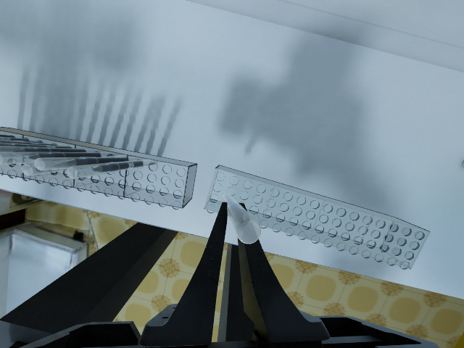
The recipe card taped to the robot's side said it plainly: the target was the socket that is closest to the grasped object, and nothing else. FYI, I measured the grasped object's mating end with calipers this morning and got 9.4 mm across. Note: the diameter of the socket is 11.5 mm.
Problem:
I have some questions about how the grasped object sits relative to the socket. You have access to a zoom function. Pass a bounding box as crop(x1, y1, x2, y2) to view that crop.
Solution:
crop(180, 140, 280, 240)
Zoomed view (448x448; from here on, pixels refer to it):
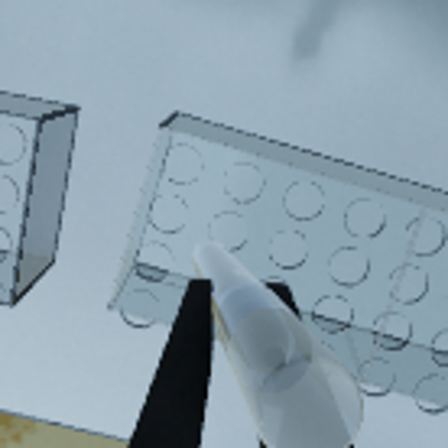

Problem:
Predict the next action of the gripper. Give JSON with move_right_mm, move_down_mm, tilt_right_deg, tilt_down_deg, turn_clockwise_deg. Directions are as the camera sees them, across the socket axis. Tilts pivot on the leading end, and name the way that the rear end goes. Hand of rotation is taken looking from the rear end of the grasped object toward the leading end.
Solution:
{"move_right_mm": 4.3, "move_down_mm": -2.2, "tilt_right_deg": -8, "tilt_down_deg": 10, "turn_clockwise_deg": 0}

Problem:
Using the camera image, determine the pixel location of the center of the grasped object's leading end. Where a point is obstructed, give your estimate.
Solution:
(209, 257)

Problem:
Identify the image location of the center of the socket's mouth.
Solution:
(228, 232)

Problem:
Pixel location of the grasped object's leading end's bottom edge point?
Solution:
(209, 275)

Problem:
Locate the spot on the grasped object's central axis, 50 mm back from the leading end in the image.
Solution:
(226, 282)

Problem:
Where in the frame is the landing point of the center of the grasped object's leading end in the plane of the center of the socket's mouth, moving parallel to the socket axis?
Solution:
(214, 239)

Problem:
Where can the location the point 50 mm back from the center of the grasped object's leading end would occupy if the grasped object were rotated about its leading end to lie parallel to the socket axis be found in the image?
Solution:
(192, 327)
